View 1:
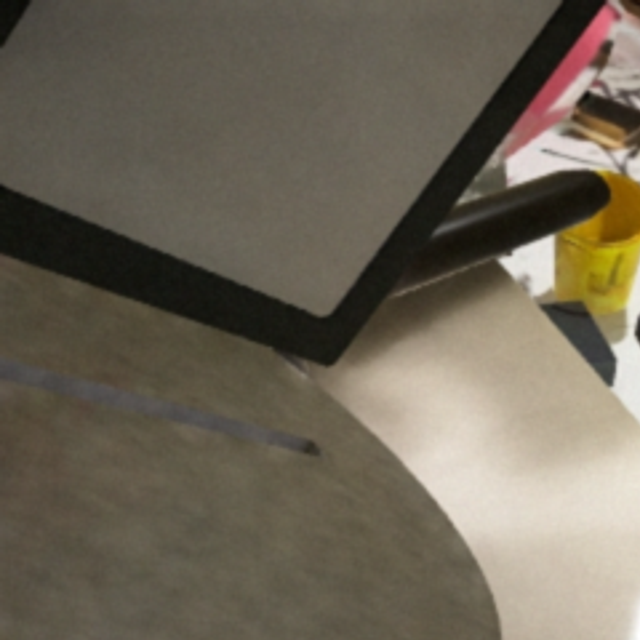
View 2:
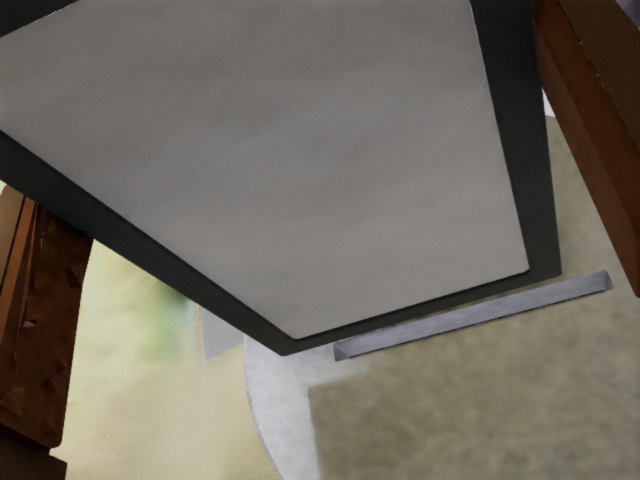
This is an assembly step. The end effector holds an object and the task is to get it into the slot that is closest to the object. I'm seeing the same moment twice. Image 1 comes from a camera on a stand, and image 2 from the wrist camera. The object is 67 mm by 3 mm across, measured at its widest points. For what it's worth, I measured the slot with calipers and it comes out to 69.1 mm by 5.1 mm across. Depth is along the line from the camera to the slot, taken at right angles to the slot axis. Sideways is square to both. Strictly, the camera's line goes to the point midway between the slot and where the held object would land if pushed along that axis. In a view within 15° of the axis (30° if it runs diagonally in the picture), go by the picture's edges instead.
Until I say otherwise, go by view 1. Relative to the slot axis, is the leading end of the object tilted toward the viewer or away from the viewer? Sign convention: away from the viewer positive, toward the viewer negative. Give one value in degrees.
0

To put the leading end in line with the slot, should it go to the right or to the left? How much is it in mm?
Right, 7.1 mm

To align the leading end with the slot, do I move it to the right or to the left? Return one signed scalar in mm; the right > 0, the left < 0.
7.1

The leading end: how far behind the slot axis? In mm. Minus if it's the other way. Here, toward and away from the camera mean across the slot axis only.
-7.0

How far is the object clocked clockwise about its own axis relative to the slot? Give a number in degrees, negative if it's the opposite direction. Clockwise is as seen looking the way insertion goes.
-1
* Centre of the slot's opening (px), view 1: (138, 403)
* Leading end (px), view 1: (135, 296)
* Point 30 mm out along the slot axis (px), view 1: (267, 224)
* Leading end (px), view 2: (413, 312)
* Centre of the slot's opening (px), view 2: (465, 317)
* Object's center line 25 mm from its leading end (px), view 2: (384, 274)
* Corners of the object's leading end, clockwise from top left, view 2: (280, 346), (558, 263), (563, 275), (281, 357)
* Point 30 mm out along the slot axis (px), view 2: (442, 273)
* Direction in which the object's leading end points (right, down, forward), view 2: [0.35, 0.40, 0.85]
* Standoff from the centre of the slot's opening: 14.5 mm
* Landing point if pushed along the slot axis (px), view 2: (426, 331)
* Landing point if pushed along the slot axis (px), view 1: (70, 388)
